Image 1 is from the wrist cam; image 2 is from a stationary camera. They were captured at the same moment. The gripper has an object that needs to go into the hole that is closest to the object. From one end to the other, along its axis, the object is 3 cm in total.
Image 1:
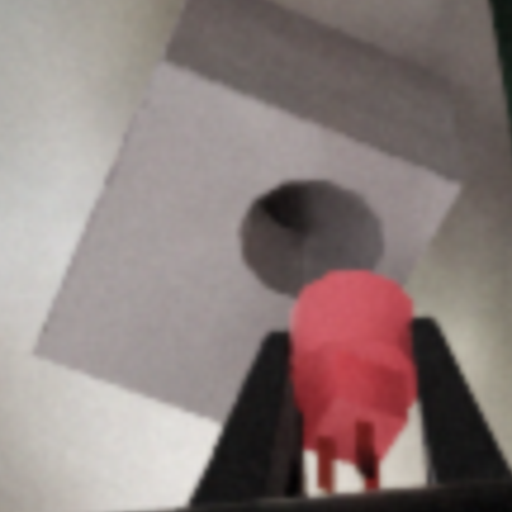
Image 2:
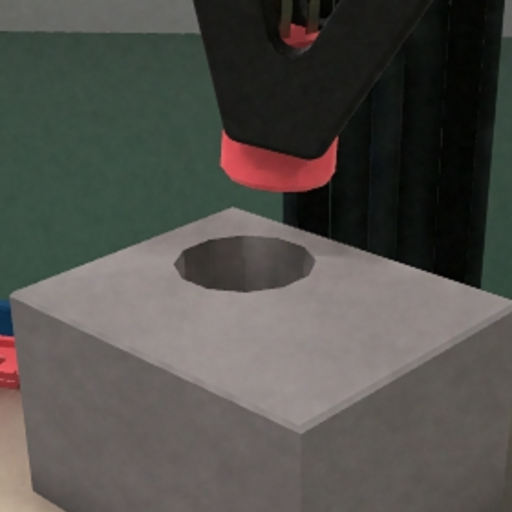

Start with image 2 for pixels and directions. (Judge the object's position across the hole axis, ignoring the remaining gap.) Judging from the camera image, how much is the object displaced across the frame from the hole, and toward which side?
5 mm toward the right
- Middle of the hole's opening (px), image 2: (244, 262)
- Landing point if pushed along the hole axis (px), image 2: (277, 249)
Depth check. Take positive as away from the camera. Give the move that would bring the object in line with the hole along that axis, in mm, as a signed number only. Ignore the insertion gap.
-5
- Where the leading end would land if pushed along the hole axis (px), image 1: (354, 260)
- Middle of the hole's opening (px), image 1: (311, 241)
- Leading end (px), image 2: (277, 174)
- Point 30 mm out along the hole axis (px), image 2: (241, 69)
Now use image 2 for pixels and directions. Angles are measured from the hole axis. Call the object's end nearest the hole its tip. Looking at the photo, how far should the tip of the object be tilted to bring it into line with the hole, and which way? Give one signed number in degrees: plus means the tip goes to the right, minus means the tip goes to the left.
4°
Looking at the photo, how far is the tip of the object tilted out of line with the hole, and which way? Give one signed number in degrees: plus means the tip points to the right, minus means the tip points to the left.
-4°
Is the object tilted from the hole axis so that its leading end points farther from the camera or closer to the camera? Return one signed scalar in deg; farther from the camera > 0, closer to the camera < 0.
0
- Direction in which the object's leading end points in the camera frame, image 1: [-0.01, -0.46, 0.89]
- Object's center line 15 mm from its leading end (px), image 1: (354, 395)
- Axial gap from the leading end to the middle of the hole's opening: 12 mm
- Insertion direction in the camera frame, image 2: [0.02, 0.88, 0.47]
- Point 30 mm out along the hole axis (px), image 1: (299, 382)
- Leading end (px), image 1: (353, 313)
